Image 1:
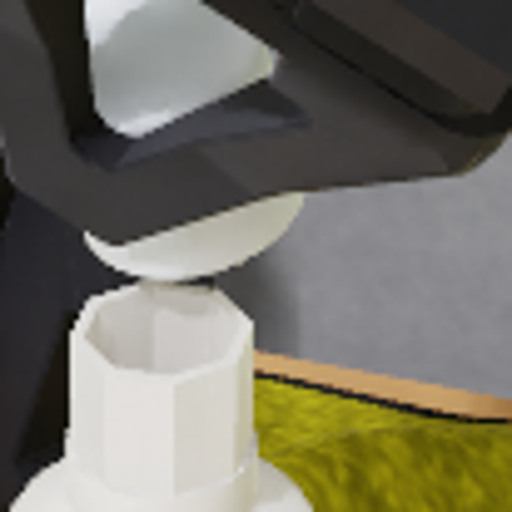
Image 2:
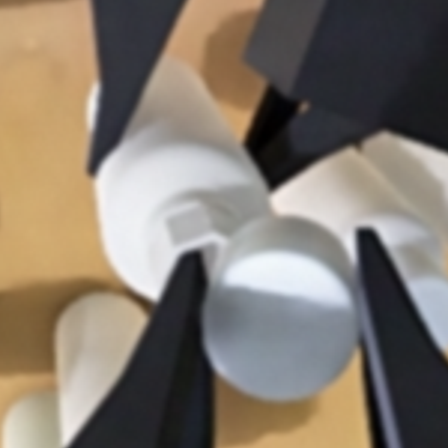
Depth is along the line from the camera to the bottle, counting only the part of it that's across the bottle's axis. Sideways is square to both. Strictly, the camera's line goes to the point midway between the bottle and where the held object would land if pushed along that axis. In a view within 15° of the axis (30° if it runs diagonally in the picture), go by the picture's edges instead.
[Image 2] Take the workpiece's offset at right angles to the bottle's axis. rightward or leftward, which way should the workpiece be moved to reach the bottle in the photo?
leftward

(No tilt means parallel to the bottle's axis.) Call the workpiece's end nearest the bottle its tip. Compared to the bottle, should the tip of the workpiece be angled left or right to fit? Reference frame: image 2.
Left.

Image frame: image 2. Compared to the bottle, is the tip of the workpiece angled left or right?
Right.

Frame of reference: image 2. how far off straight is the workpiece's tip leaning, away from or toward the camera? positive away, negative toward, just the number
+12°

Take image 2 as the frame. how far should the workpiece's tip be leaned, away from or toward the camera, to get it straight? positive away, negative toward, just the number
-12°

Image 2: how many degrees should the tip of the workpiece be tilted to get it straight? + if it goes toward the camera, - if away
+12°
